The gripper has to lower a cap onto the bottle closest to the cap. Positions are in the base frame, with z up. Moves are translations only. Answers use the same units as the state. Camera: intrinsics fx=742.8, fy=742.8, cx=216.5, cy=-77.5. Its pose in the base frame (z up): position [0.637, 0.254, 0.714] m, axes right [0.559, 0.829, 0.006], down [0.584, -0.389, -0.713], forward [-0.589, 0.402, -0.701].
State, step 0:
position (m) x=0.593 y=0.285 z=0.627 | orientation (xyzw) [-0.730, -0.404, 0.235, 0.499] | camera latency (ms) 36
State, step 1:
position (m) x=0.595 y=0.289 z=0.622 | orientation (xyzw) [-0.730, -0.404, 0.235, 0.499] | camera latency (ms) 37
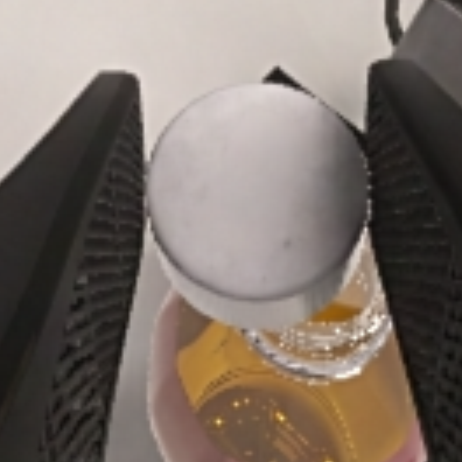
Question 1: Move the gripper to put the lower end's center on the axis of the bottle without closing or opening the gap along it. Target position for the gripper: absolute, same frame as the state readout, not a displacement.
x=0.599 y=0.300 z=0.622

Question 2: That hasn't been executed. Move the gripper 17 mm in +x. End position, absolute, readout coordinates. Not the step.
x=0.612 y=0.289 z=0.622

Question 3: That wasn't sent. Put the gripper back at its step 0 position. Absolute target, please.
x=0.593 y=0.285 z=0.627
